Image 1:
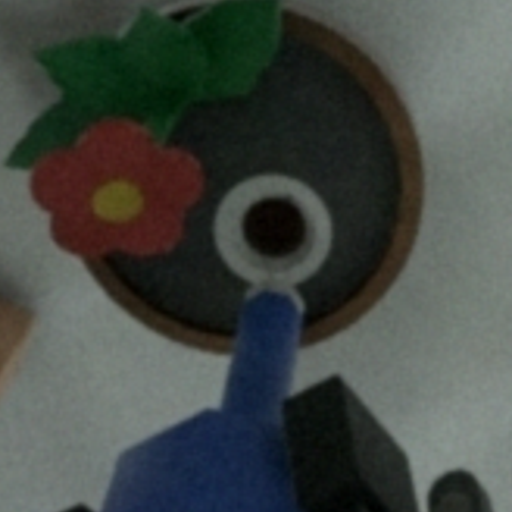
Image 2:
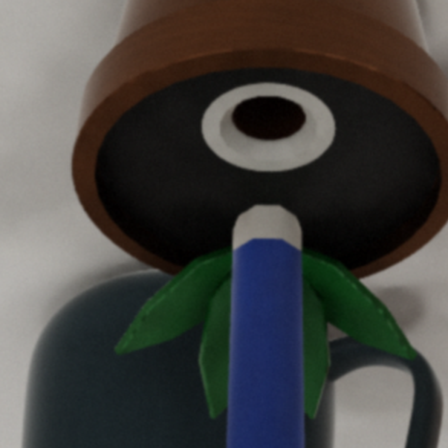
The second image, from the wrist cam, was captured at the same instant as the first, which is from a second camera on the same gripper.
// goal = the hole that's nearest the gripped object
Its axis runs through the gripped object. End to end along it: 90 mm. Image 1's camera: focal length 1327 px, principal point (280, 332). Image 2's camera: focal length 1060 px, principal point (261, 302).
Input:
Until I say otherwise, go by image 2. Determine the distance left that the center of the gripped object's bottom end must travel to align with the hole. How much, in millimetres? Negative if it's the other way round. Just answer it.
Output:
0.1

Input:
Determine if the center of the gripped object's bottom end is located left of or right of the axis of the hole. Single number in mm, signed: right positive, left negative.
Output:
0.1

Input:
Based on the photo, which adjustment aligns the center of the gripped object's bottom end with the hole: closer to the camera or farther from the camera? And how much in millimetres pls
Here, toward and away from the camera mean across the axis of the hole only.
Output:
farther, 5.0 mm

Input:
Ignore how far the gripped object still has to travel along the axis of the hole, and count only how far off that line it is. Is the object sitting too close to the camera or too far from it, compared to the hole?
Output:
Too close

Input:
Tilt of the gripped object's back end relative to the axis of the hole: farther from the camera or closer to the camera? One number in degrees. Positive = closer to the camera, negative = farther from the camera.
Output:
3

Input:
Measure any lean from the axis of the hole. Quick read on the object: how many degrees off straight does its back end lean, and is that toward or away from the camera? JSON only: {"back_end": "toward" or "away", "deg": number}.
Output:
{"back_end": "toward", "deg": 3}

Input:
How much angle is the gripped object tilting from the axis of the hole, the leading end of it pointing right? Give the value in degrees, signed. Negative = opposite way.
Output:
-1

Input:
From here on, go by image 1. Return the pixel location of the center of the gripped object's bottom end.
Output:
(274, 300)

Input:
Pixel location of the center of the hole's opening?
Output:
(272, 231)

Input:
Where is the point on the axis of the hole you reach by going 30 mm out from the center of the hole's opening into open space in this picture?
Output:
(254, 293)

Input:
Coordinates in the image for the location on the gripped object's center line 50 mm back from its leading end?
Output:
(245, 456)

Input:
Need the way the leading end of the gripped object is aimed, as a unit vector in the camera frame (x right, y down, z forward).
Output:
[0.08, -0.45, 0.89]

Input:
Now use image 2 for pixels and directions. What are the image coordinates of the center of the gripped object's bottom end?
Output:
(267, 222)

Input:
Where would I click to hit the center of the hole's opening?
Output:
(268, 129)

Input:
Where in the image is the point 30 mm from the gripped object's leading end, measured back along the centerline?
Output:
(265, 397)

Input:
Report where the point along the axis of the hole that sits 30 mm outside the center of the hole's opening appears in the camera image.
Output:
(265, 282)

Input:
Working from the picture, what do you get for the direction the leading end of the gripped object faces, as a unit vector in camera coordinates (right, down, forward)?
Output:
[0.01, -0.82, 0.57]

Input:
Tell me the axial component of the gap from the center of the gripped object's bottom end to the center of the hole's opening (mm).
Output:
22.4 mm

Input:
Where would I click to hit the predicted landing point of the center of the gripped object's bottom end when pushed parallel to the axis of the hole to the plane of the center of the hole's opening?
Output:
(269, 109)

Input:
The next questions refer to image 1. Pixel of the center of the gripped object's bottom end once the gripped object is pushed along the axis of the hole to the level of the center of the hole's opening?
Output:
(285, 254)
